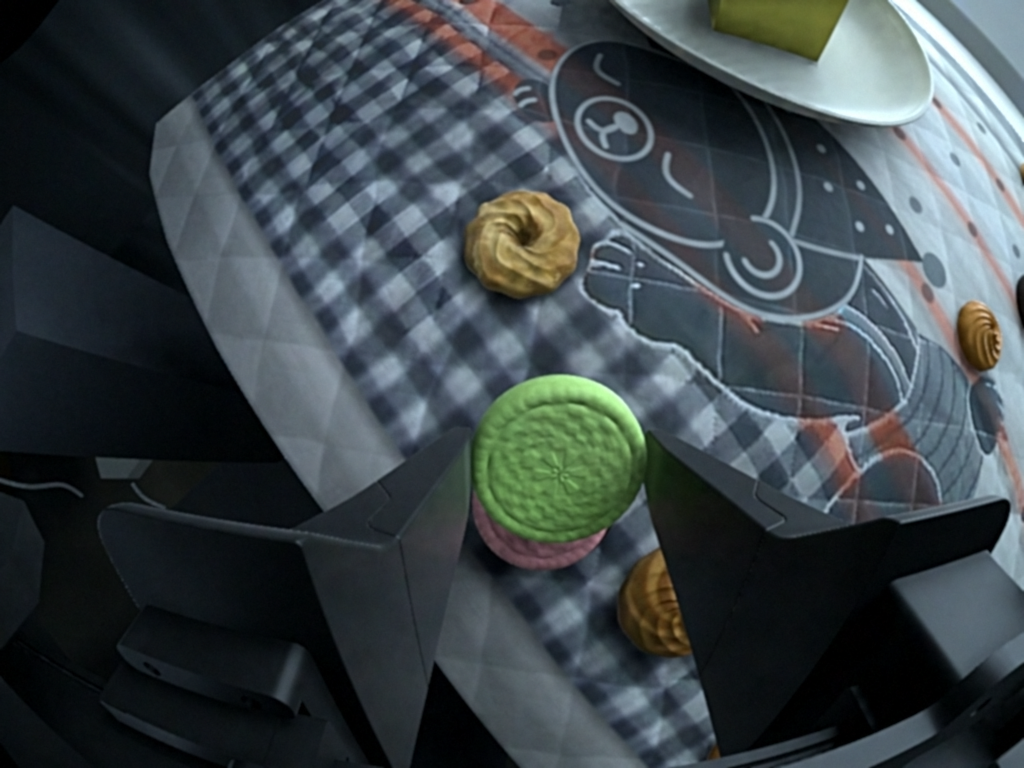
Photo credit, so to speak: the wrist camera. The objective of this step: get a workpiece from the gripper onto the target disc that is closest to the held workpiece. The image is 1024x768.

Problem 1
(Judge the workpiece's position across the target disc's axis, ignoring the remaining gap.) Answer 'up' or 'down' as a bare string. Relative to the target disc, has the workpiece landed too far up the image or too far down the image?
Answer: up

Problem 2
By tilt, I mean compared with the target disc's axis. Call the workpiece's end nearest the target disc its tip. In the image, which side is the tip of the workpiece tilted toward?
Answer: Left

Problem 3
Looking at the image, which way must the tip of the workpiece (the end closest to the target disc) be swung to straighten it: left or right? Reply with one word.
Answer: right

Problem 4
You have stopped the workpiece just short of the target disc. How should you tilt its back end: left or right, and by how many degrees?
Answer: Left, 3°

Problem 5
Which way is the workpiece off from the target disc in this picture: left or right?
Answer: right

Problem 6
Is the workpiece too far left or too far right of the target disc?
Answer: right

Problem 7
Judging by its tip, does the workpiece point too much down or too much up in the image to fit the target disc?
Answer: up
